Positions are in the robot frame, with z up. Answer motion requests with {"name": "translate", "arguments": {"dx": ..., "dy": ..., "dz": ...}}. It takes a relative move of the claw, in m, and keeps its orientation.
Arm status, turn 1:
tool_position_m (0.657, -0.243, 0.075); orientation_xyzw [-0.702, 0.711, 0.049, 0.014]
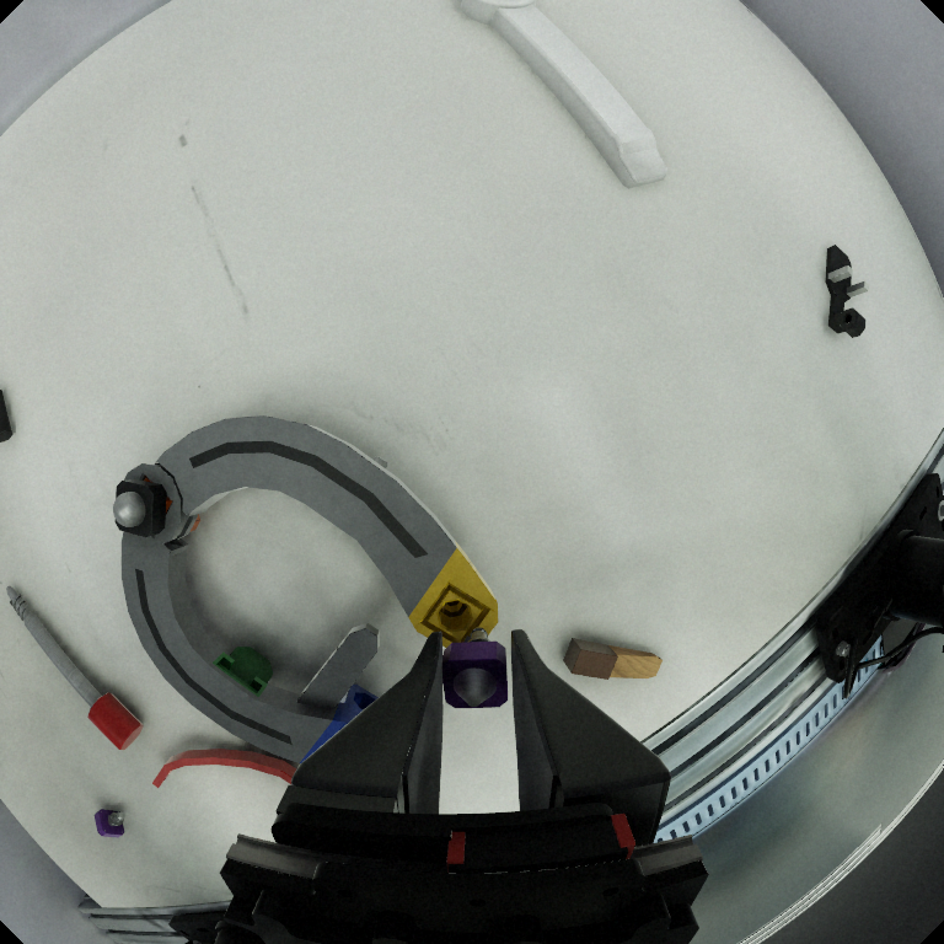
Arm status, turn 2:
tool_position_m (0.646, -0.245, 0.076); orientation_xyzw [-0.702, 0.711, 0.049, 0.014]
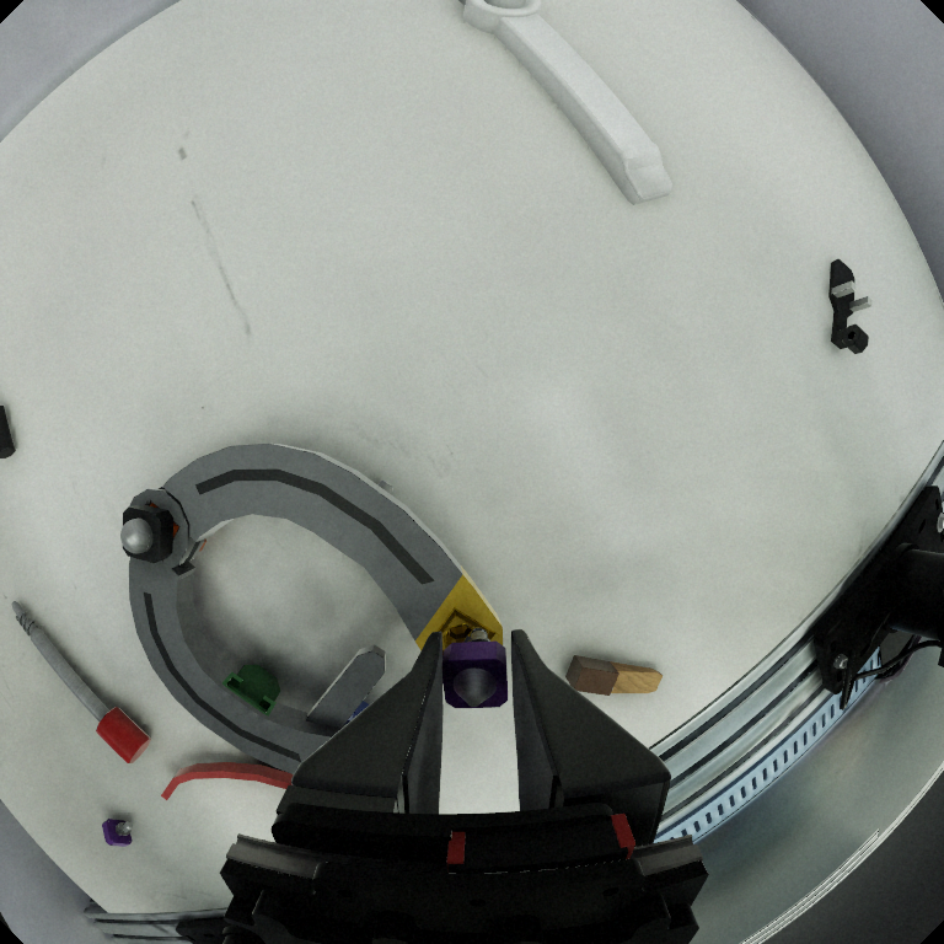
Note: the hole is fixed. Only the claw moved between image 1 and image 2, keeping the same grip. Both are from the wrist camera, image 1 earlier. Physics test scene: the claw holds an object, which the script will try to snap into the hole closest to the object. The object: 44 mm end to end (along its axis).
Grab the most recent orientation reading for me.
[-0.702, 0.711, 0.049, 0.014]

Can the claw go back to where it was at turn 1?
{"name": "translate", "arguments": {"dx": 0.011, "dy": 0.002, "dz": -0.001}}
